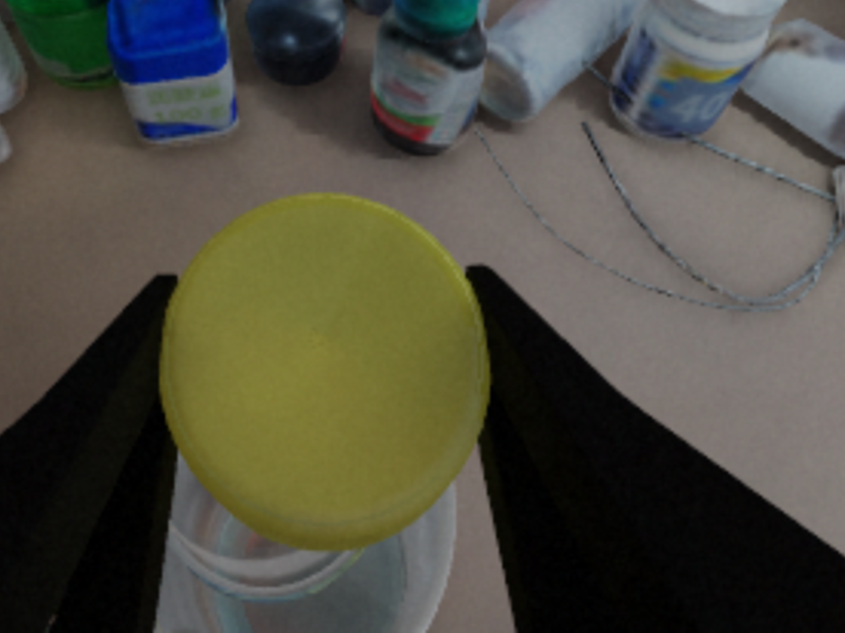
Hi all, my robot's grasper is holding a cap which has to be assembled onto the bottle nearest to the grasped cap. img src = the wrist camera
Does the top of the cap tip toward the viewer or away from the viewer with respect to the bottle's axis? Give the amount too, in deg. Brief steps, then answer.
If it were straight, the cap would be seen about 16° from end-on
It's seen about 14° from end-on
Its top leans 16 - 14 = 2° toward the viewer, so its leading end points away from the viewer
Final answer: toward, 2°
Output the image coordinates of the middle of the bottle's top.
[256, 411]
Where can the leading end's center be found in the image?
[324, 376]
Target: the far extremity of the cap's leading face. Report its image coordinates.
[289, 242]
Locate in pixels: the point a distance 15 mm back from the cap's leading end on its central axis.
[322, 345]
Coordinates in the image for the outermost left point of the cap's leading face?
[180, 416]
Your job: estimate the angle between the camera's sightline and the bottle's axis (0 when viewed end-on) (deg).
15°
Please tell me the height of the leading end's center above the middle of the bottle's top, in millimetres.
7.8 mm
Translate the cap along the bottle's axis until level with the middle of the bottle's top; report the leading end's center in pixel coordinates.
[325, 392]
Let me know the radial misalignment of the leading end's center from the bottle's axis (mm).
10.8 mm
